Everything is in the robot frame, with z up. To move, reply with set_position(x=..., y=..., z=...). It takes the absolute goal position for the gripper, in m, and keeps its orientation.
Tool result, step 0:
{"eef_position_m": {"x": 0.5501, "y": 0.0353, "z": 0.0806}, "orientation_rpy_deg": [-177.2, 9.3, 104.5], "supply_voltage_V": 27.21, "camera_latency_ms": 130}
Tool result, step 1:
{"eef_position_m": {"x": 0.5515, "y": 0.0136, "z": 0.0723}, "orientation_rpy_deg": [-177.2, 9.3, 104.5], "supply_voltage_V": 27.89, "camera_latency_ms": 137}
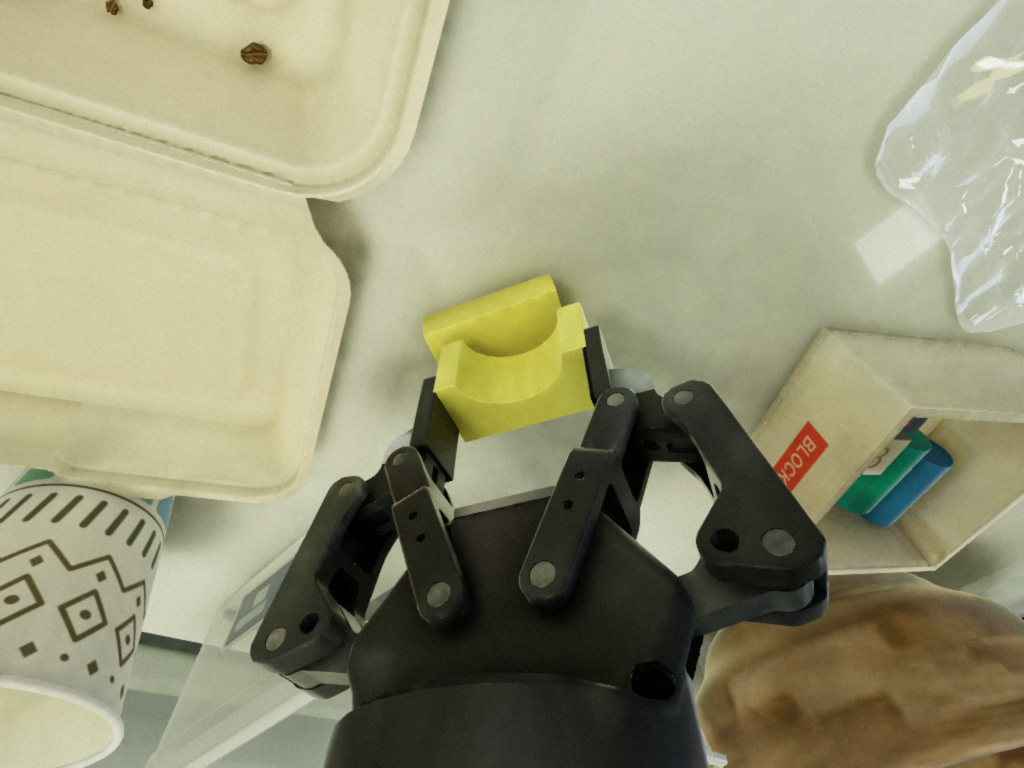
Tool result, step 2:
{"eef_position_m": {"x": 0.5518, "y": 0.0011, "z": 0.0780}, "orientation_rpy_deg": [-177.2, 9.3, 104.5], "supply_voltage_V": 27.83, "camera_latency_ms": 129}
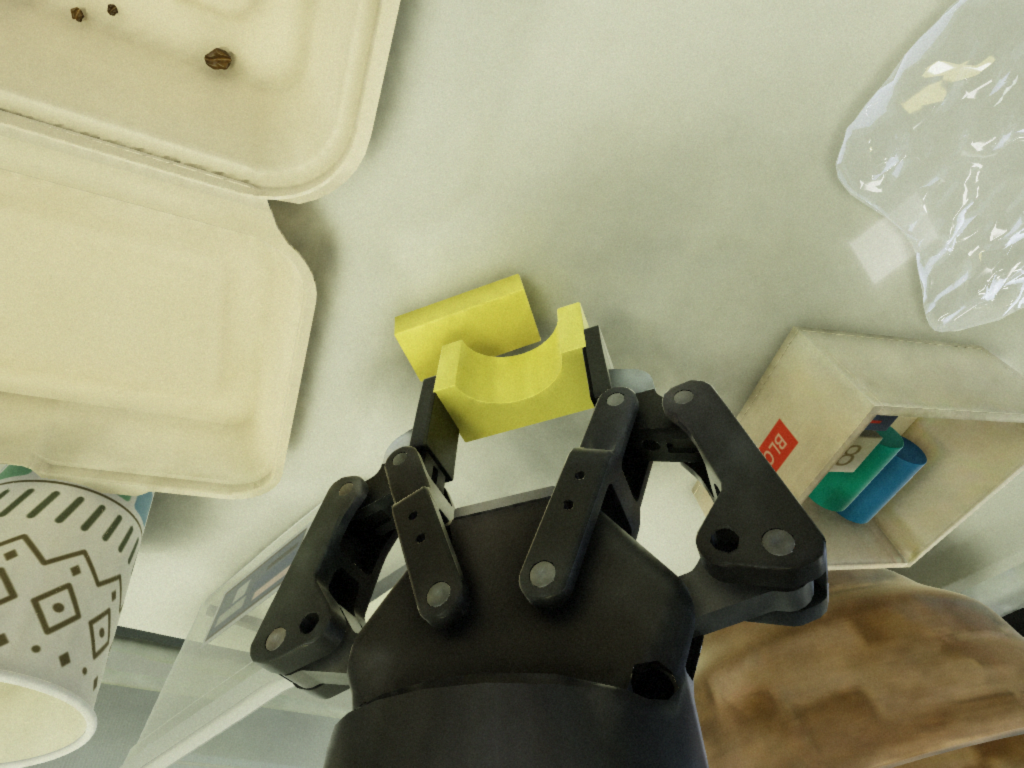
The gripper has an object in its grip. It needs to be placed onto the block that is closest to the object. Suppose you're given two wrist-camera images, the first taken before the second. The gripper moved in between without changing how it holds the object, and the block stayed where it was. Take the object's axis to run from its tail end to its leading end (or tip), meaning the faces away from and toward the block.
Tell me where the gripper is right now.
{"x": 0.5518, "y": 0.0011, "z": 0.0780}

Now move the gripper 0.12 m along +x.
set_position(x=0.6718, y=0.0011, z=0.0780)

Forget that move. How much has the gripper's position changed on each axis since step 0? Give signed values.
{"x": 0.0017, "y": -0.0342, "z": -0.0026}
